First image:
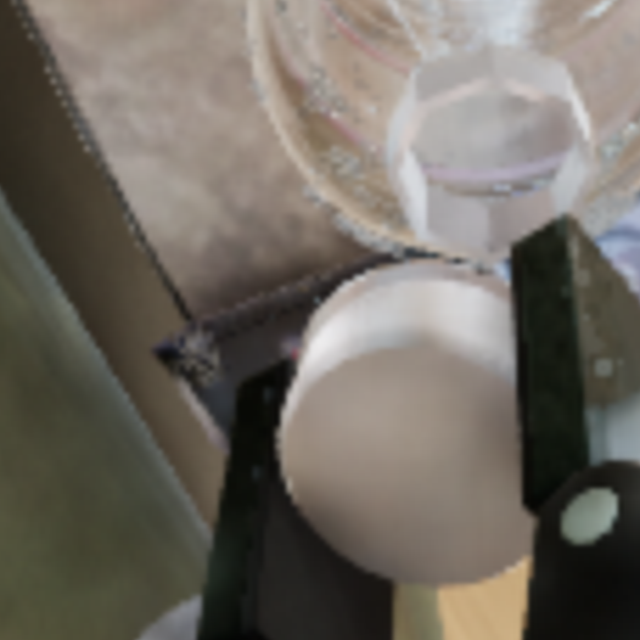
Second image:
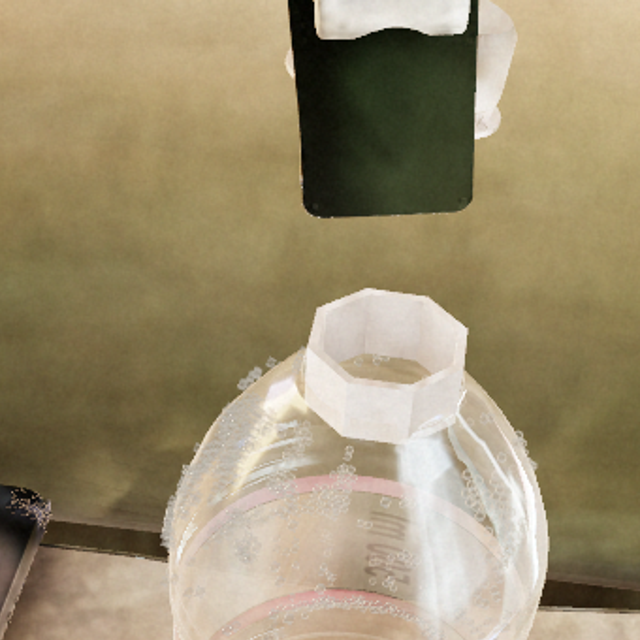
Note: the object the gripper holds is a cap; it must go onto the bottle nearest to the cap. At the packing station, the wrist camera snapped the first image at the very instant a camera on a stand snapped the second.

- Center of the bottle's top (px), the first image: (493, 171)
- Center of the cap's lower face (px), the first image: (443, 394)
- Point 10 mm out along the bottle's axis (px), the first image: (497, 213)
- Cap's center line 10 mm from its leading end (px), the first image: (421, 447)
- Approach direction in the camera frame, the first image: [-0.03, -0.50, 0.86]
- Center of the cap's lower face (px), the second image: (393, 93)
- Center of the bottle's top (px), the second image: (389, 338)
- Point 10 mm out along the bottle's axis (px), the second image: (395, 284)
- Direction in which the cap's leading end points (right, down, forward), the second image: [-0.31, 0.83, 0.47]
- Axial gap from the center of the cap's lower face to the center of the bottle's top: 36.0 mm
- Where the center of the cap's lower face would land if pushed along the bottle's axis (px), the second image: (373, 301)
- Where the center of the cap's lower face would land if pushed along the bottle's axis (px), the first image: (438, 220)

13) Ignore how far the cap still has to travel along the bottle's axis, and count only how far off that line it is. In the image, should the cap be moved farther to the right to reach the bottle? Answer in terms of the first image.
Yes

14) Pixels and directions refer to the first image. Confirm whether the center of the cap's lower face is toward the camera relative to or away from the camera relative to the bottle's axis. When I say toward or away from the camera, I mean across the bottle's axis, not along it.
Away

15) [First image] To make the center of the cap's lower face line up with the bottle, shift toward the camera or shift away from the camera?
Toward

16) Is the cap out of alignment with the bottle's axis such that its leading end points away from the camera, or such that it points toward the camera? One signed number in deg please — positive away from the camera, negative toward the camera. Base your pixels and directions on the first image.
+5

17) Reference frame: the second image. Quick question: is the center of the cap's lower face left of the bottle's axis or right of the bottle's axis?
Left

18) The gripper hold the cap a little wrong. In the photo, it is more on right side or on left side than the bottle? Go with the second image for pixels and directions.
Left side
